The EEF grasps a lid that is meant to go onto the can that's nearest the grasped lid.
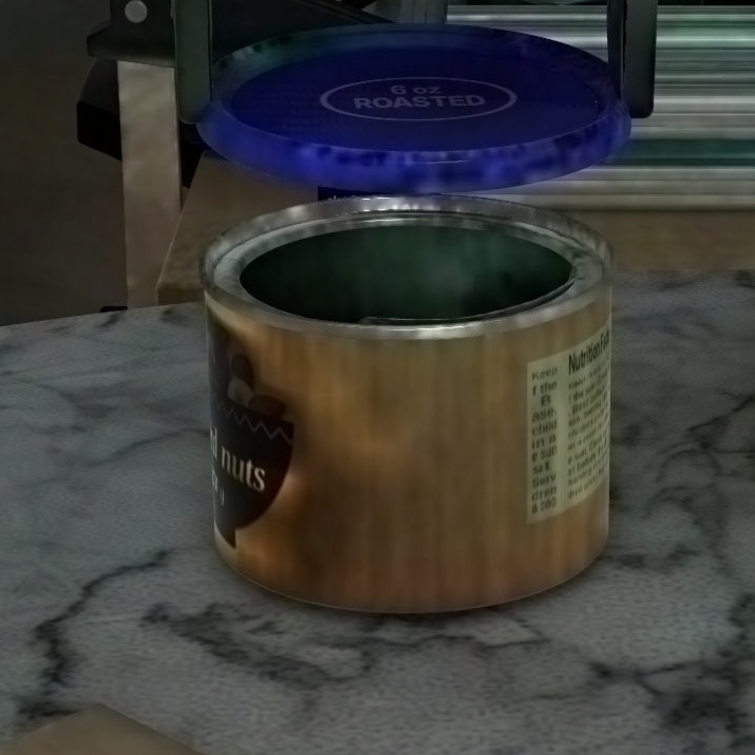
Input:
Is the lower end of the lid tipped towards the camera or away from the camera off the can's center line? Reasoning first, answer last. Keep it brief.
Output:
Lower end at (414, 121)
10 mm back along its center line: (414, 72)
If it were straight, that would be at (413, 72)
The difference has a component of 0.5 px towards the camera
At about 1.34 px/mm, that's 0.5 / 1.34 = 0.4 mm
Its back end leans asin(0.4 / 10) = 2° that way, so its lower end points away from the camera
Answer: away
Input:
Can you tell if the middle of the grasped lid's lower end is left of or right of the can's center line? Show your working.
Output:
Lower end at (414, 121), can at (407, 255)
Gap along the axis ≈ 29.6 mm
Pushed straight on, it lands at (416, 261)
Its miss has a component of 8.4 px right
Scale that way ≈ 4.9 px/mm
Offset = 8.4 / 4.9 = 1.7 mm
Answer: right
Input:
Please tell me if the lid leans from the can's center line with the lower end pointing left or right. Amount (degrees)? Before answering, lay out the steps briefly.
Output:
Lower end at (414, 121)
10 mm back along its center line: (414, 72)
If it were straight, that would be at (413, 72)
The difference has a component of 1.0 px right
At about 5.05 px/mm, that's 1.0 / 5.05 = 0.2 mm
Its back end leans asin(0.2 / 10) = 1° that way, so its lower end points left
Answer: 1° left
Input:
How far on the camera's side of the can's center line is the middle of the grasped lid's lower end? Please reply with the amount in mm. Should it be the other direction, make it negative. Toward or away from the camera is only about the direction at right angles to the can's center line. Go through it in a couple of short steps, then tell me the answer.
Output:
Lower end at (414, 121), can at (407, 255)
Gap along the axis ≈ 29.6 mm
Pushed straight on, it lands at (416, 261)
Its miss has a component of 6.3 px towards the camera
Scale that way ≈ 1.58 px/mm
Offset = 6.3 / 1.58 = 4.0 mm
Answer: 4.0
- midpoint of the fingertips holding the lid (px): (414, 163)
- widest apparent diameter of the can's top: 420 px
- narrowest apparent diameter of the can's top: 135 px
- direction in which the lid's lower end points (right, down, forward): [-0.02, 0.90, 0.43]
